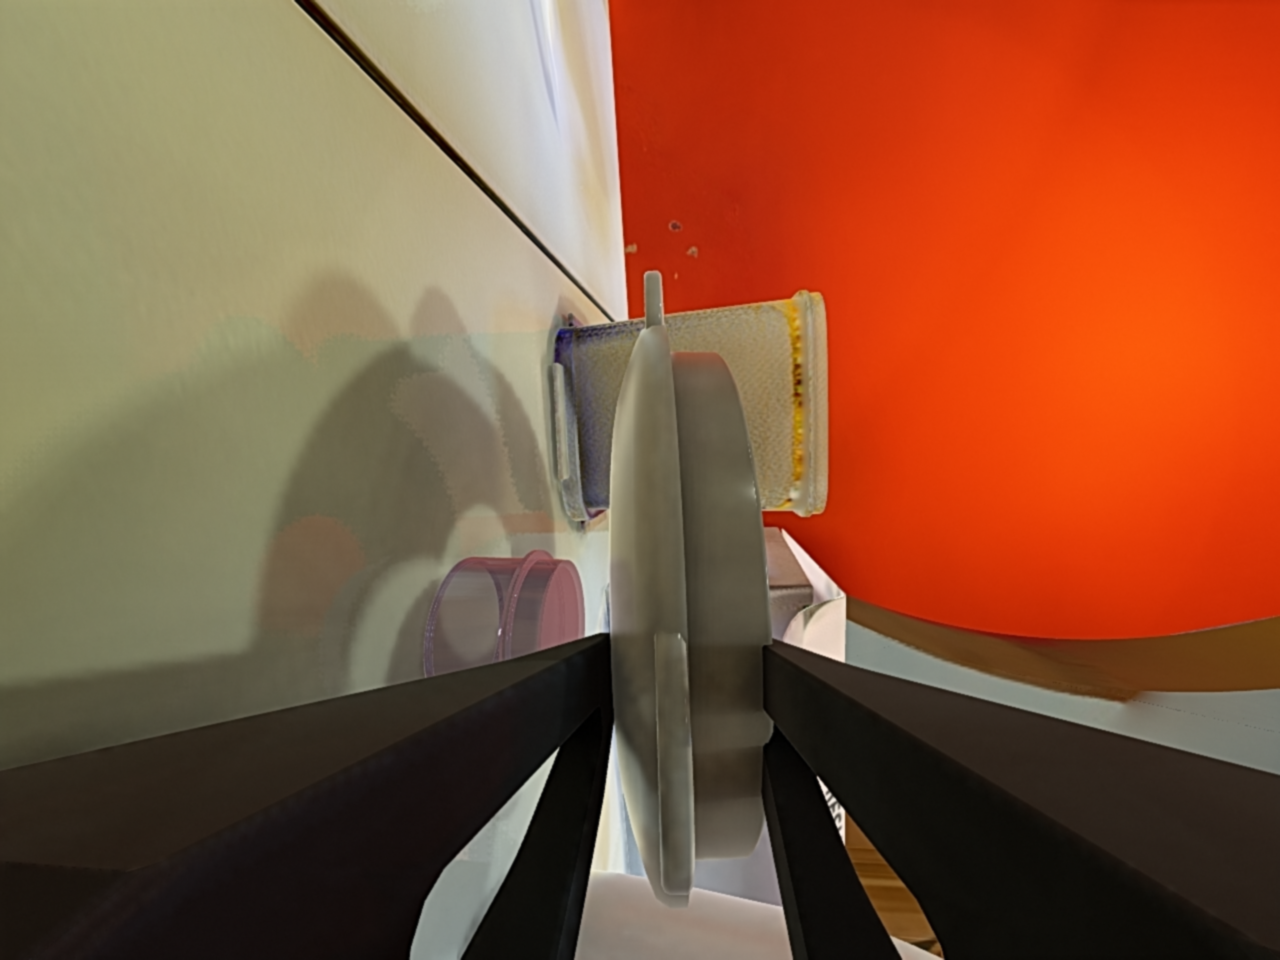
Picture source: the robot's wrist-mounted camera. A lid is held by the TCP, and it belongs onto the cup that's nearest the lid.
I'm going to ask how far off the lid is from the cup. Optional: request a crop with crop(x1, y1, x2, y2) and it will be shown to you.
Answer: crop(330, 390, 900, 960)
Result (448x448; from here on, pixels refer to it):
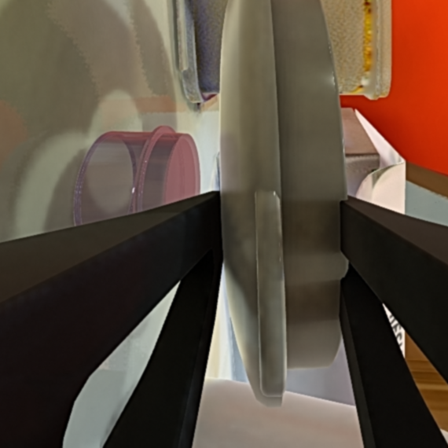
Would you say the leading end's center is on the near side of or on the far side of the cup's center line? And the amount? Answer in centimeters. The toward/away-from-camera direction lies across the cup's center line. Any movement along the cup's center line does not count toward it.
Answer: 0.29 cm to the far side
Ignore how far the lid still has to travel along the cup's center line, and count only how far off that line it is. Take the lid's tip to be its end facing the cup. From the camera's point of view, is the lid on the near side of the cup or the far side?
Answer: The far side.
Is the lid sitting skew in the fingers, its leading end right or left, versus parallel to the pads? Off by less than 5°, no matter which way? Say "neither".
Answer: left
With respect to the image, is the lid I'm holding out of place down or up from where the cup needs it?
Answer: up
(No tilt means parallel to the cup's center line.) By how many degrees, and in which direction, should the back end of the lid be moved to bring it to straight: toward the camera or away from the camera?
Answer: 7°, toward the camera
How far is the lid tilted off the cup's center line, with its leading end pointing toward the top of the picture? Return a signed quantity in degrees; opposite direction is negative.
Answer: -1
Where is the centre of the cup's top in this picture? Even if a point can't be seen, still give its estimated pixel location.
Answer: (185, 190)
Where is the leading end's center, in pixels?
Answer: (231, 148)
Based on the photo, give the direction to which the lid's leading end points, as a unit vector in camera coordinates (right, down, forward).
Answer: [-1.00, 0.03, 0.02]
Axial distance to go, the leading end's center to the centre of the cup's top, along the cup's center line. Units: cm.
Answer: 1.59 cm
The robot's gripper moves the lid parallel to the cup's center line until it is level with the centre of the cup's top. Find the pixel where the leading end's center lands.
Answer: (189, 148)
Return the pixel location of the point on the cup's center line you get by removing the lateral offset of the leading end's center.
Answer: (229, 190)
